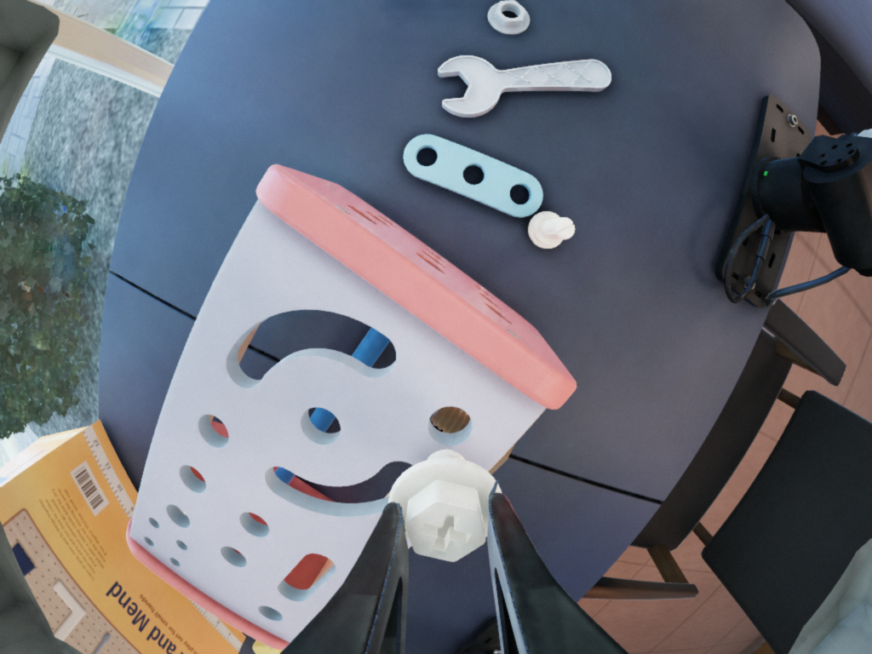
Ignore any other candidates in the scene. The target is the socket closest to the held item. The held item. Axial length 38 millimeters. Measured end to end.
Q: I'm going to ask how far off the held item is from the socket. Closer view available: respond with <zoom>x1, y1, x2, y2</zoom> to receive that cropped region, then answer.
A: <zoom>320, 370, 540, 590</zoom>
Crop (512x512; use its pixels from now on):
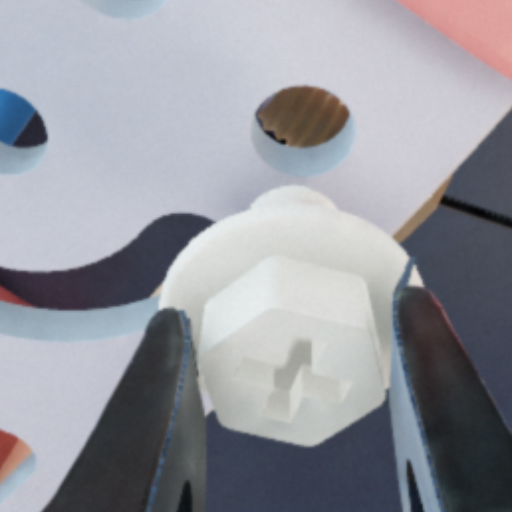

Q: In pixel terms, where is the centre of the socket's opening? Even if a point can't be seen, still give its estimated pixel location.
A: (302, 132)

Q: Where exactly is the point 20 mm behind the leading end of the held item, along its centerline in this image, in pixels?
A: (290, 294)

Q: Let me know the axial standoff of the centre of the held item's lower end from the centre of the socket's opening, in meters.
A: 0.006

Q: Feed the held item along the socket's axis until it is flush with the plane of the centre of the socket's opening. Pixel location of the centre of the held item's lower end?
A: (291, 199)

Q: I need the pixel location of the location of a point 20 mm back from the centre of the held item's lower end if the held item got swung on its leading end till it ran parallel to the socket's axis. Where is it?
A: (288, 301)

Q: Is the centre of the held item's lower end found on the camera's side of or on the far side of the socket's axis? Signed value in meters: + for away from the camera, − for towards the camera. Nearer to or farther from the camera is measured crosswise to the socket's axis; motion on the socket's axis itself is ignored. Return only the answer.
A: +0.012

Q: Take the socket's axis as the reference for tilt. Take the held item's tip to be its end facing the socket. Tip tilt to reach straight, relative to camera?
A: 3° toward the camera.

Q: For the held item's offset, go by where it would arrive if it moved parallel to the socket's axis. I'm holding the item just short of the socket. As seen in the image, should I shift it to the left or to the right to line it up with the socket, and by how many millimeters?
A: To the right, 2 mm

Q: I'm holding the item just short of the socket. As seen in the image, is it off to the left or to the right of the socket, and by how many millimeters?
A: To the left, 2 mm
